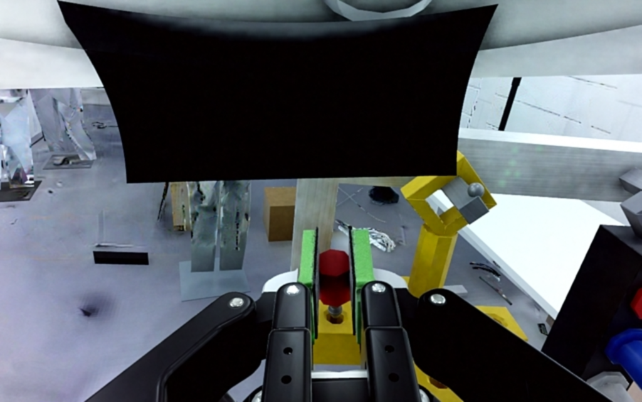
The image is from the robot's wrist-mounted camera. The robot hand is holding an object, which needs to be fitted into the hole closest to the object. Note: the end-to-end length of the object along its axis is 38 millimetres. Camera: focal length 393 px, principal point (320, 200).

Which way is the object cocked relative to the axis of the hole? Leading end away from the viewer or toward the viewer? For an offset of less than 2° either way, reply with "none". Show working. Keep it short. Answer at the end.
Leading end at (335, 315)
30 mm back along its center line: (333, 274)
If it were straight, that would be at (342, 265)
The difference has a component of 8.6 px toward the viewer
At about 1.27 px/mm, that's 8.6 / 1.27 = 6.8 mm
Its tail end leans asin(6.8 / 30) = 13° that way, so its leading end points away from the viewer
So: Away
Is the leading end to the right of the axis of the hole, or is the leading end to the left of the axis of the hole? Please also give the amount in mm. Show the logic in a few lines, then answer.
Leading end at (335, 315), hole at (335, 315)
Gap along the axis ≈ 2.0 mm
Pushed straight in, it lands at (335, 318)
Its miss has a component of 0.2 px to the left
Scale that way ≈ 2.0 px/mm
Offset = 0.2 / 2.0 = 0.1 mm
So: Left, 0.1 mm
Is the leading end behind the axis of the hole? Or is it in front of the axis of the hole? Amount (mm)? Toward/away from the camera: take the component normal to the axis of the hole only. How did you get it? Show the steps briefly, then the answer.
Leading end at (335, 315), hole at (335, 315)
Gap along the axis ≈ 2.0 mm
Pushed straight in, it lands at (335, 318)
Its miss has a component of 2.9 px toward the viewer
Scale that way ≈ 1.37 px/mm
Offset = 2.9 / 1.37 = 2.1 mm
So: In front, 2.1 mm
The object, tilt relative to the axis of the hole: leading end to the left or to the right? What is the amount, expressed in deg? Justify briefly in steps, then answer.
Leading end at (335, 315)
30 mm back along its center line: (333, 274)
If it were straight, that would be at (342, 265)
The difference has a component of 7.4 px to the left
At about 2.2 px/mm, that's 7.4 / 2.2 = 3.4 mm
Its tail end leans asin(3.4 / 30) = 7° that way, so its leading end points to the right
So: Right, 7°
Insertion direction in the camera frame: [-0.10, 0.90, 0.43]
